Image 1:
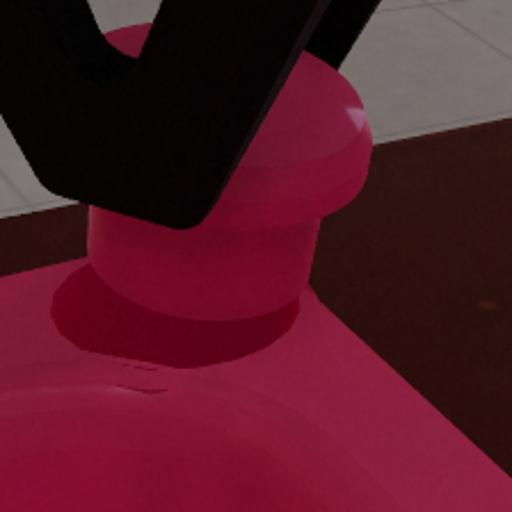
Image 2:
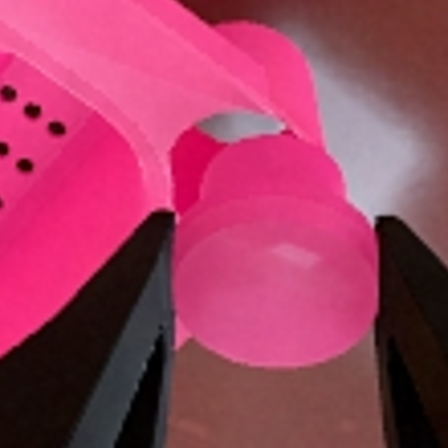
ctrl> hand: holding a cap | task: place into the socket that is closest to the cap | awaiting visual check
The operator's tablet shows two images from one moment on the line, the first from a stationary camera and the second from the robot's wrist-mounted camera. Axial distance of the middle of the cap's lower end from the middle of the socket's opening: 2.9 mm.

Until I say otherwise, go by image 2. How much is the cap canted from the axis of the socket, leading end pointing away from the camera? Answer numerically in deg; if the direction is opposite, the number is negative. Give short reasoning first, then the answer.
Leading end at x=273, y=191
20 mm back along its center line: x=274, y=298
If it were straight, that would be at x=278, y=279
The difference has a component of 19.6 px further from the camera
At about 6.4 px/mm, that's 19.6 / 6.4 = 3.1 mm
Its rear end leans asin(3.1 / 20) = 9° that way, so its leading end points nearer to the camera
So: -9
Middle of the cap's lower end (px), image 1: x=202, y=255
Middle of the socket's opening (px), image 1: x=179, y=302
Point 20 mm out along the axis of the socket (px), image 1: x=168, y=126
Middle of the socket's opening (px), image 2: x=240, y=179
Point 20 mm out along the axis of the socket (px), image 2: x=239, y=262
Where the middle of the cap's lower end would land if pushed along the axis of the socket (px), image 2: x=272, y=181
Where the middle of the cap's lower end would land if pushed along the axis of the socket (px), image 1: x=203, y=279
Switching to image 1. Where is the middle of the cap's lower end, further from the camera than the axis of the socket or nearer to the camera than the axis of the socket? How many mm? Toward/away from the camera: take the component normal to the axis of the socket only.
Further, 4.4 mm
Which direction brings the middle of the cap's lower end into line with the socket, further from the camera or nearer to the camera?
Nearer
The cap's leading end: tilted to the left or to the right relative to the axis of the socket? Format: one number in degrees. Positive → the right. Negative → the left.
-7
